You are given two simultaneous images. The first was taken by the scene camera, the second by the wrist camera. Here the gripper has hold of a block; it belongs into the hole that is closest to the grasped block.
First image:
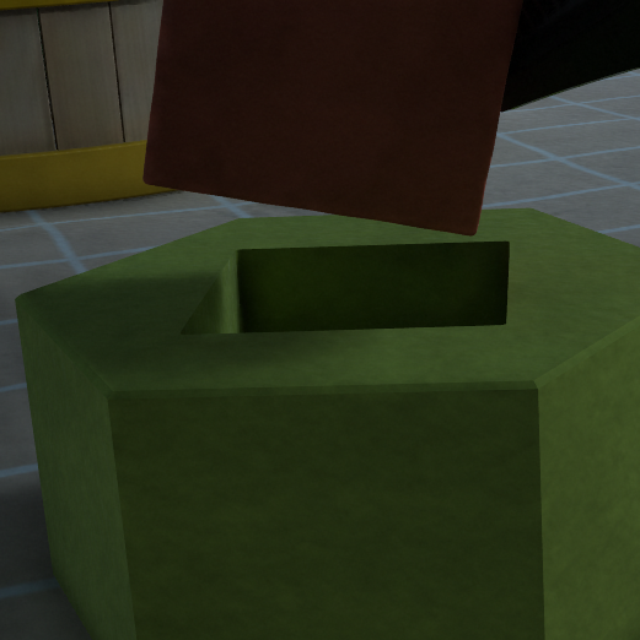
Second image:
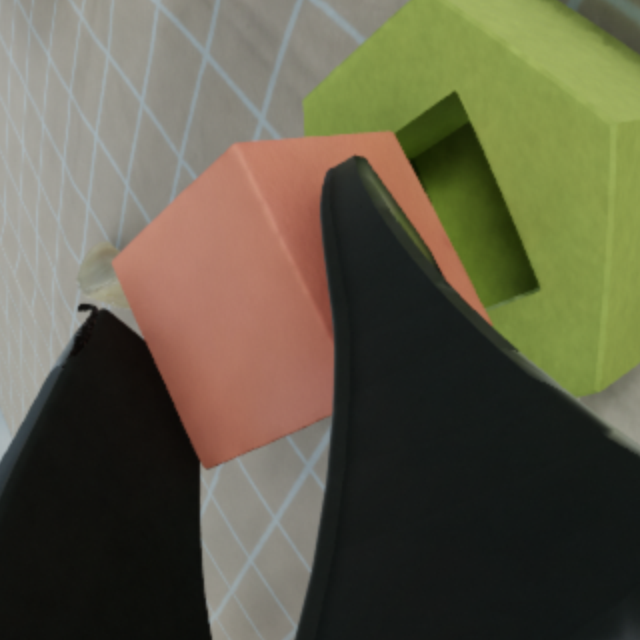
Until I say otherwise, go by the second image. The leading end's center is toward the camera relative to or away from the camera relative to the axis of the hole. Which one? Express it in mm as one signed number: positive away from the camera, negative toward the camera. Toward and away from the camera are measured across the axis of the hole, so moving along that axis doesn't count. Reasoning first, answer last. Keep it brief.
The second image: leading end at x=368, y=272, hole at x=430, y=224
The first image: leading end at x=316, y=171, hole at x=357, y=283
Let g be the gap along the axis, d the offset away from the second image's camera, and s the offset downward in the second image
s ≈ 4.8 mm
In the second image it looks 12.2 mm out along the axis: 0.71 g + 0.7 d - 0.02 s = 12.2
In the first image it looks -3.8 mm across the axis (right is positive): -0.97 d - 0.24 s = -3.8
Solving: g = 14.6 mm, d = 2.7 mm
Answer: 2.7

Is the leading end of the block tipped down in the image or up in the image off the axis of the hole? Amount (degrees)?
0°

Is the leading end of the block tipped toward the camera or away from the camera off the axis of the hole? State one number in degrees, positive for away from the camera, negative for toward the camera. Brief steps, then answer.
Leading end at x=368, y=272
30 mm back along its center line: x=239, y=314
If it were straight, that would be at x=213, y=322
The difference has a component of 21.9 px toward the camera
At about 3.24 px/mm, that's 21.9 / 3.24 = 6.8 mm
Its tail end leans asin(6.8 / 30) = 13° that way, so its leading end points away from the camera
Answer: 13

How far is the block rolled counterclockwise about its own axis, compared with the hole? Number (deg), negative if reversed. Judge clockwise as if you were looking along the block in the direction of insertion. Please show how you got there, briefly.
Across its leading end, its midline runs from x=322, y=182 to x=415, y=366
Matched to the hole, that would run from x=328, y=178 to x=408, y=369
So it's rolled about 5° counterclockwise
Answer: 5

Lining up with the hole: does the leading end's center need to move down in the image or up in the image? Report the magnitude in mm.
4.8 mm up

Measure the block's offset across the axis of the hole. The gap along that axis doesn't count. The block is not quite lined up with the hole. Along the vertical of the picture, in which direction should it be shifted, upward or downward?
Upward
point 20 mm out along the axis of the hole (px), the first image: x=346, y=115
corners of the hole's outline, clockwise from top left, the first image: x=236, y=249, x=509, y=240, x=506, y=325, x=177, y=334
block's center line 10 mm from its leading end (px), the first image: x=330, y=84
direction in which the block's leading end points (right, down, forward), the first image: [-0.17, 0.92, 0.35]
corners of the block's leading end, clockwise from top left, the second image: x=263, y=228, x=392, y=128, x=497, y=327, x=346, y=398
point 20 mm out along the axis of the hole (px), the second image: x=344, y=249
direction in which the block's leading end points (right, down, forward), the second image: [0.63, -0.17, 0.76]
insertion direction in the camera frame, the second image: [0.77, -0.22, 0.59]
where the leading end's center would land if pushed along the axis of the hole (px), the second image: x=428, y=253
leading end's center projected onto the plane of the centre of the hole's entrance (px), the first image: x=325, y=295
